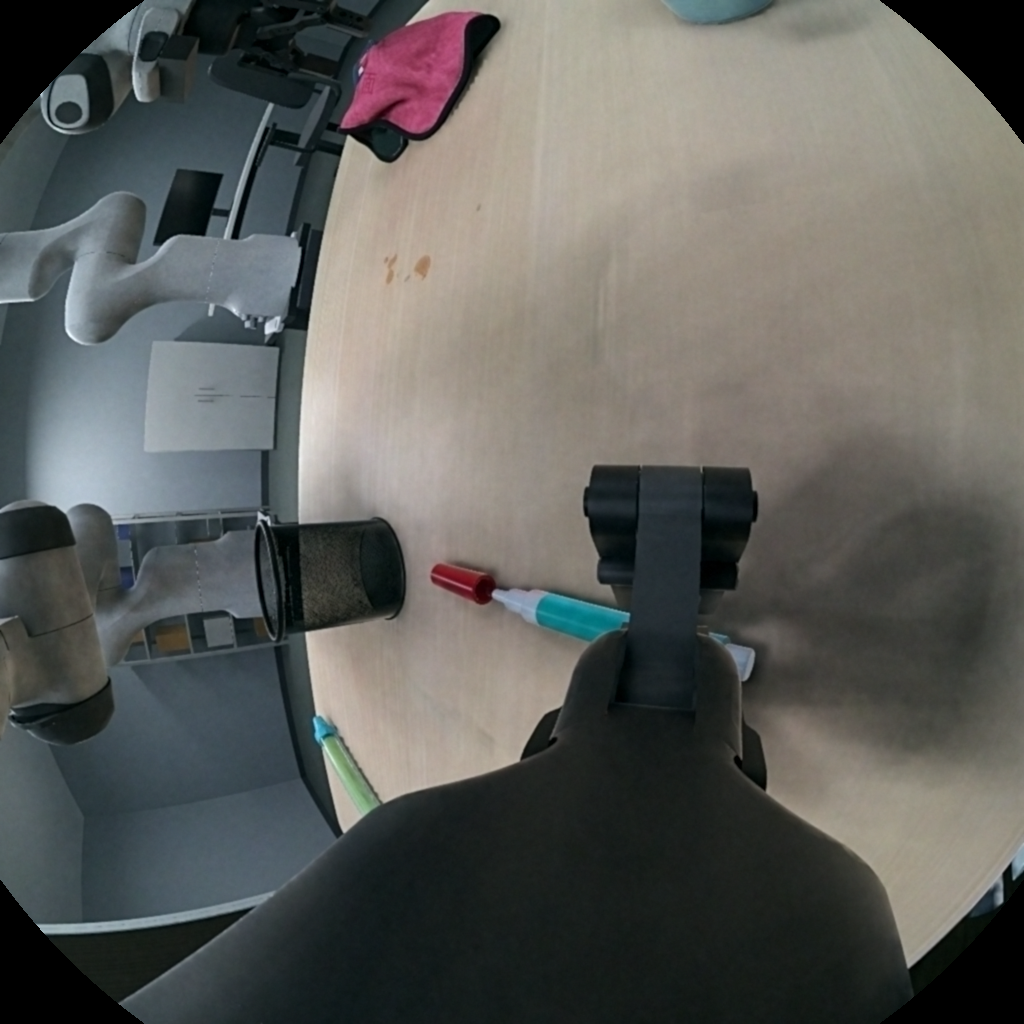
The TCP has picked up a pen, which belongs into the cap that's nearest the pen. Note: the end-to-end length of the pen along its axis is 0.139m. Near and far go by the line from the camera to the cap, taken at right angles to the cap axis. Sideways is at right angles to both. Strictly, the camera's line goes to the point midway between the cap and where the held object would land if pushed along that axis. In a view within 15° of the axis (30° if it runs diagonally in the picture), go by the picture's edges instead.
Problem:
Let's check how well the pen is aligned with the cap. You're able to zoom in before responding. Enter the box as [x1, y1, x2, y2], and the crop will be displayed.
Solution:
[450, 540, 550, 640]
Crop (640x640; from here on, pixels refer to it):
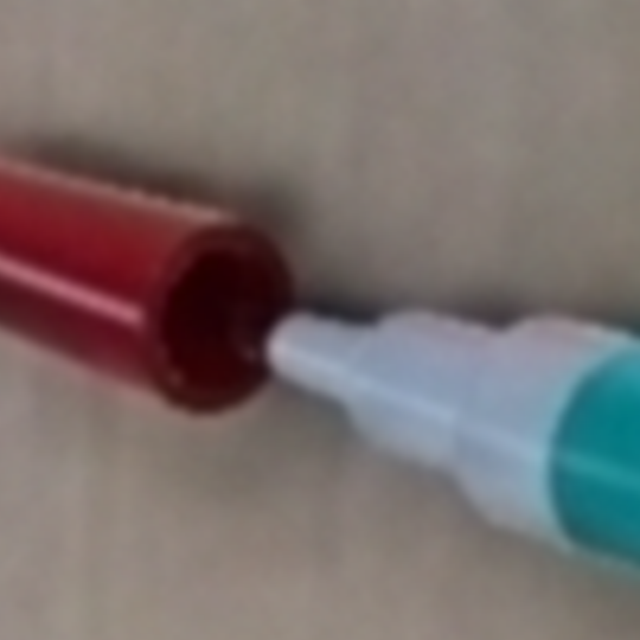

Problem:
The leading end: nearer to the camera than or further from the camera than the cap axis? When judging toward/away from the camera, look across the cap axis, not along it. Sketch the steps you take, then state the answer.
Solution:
Leading end at [238, 327], cap at [222, 319]
Gap along the axis ≈ 0.1 mm
Pushed straight in, it lands at [237, 327]
Its miss has a component of 17.6 px further from the camera
Scale that way ≈ 9.05 px/mm
Offset = 17.6 / 9.05 = 1.9 mm
Final answer: further

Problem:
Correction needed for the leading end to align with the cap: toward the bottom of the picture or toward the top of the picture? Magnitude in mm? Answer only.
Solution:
0.2 mm up
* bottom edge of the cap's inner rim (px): [198, 391]
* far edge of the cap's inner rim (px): [274, 337]
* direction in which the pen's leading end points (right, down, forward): [-0.67, -0.07, 0.74]
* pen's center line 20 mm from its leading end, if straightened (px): [402, 382]
